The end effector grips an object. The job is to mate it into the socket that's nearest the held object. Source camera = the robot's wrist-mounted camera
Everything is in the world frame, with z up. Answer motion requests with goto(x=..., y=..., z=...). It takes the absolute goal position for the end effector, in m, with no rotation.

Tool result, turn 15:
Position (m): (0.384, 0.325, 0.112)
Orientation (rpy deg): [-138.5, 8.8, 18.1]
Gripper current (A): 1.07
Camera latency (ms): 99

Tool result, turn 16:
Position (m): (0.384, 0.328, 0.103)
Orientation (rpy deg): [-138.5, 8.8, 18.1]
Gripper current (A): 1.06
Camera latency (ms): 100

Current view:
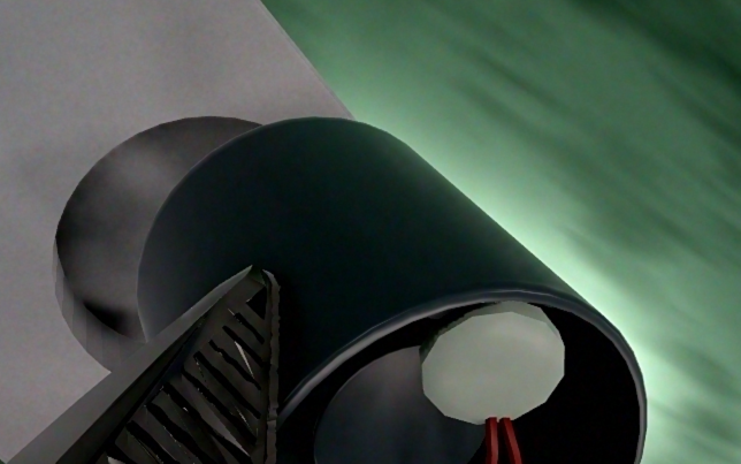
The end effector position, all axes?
(0.384, 0.328, 0.103)
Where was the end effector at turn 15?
(0.384, 0.325, 0.112)
